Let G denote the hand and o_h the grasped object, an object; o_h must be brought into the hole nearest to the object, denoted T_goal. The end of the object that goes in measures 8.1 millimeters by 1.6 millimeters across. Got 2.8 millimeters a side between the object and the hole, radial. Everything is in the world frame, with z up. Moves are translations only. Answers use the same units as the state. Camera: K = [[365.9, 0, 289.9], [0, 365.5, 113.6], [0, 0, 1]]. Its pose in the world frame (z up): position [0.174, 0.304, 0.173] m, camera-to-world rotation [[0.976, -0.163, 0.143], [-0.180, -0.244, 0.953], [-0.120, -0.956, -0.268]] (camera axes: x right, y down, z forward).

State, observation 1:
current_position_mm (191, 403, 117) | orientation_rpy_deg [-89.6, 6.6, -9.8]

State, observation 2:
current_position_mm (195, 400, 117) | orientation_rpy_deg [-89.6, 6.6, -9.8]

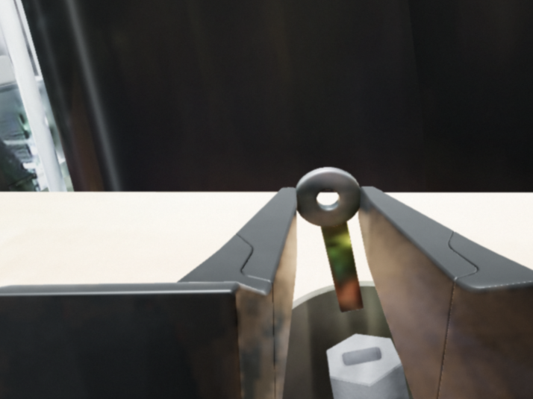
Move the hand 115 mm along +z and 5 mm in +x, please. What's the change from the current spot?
(5, 0, 115)

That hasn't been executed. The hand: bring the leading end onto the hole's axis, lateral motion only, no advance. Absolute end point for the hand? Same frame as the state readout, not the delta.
(196, 404, 116)
